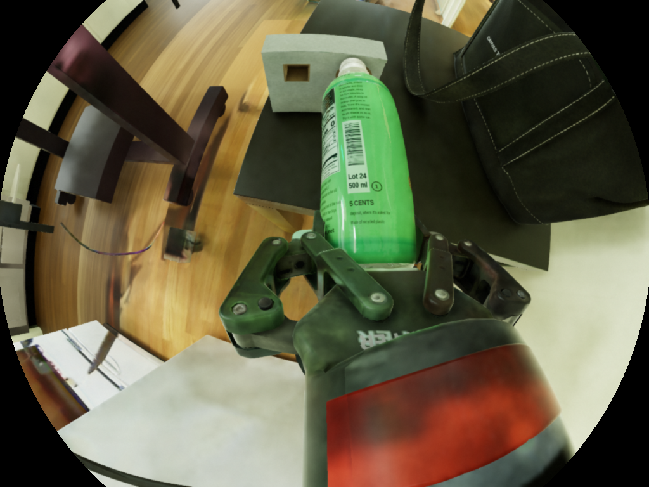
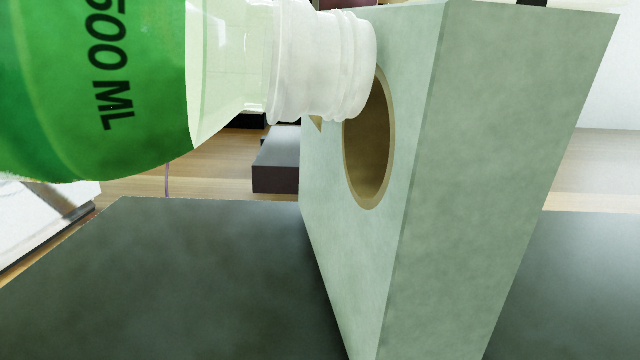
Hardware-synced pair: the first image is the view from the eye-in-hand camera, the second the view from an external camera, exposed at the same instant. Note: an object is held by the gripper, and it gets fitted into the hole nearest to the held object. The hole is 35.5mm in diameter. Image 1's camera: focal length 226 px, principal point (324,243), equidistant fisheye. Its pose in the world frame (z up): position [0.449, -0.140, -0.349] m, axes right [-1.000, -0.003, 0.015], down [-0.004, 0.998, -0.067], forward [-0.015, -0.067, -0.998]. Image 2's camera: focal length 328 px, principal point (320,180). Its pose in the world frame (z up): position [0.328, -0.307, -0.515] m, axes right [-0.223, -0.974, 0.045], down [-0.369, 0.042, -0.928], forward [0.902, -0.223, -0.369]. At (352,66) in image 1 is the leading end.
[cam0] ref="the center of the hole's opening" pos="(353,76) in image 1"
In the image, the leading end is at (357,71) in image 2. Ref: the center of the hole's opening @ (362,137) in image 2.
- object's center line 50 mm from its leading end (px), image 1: (356,96)
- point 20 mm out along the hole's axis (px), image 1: (355,88)
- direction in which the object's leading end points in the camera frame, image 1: [0.00, -0.99, 0.16]
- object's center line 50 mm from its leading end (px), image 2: (155,44)
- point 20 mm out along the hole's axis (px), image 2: (292,138)
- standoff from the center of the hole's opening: 1.8 mm
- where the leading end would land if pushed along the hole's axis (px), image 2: (363,71)
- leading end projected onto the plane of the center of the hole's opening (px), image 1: (352,65)
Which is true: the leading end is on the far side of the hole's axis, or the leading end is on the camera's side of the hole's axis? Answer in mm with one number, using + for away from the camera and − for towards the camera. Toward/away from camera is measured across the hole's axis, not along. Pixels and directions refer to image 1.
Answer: -17.7
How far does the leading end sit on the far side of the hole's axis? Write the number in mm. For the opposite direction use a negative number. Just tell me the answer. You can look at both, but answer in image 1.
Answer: -17.7
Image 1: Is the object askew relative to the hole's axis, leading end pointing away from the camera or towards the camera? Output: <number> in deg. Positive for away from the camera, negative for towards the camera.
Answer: 5
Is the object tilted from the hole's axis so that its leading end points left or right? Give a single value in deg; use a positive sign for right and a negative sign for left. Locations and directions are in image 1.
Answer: -1
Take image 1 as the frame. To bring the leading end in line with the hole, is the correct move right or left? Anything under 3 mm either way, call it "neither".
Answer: neither
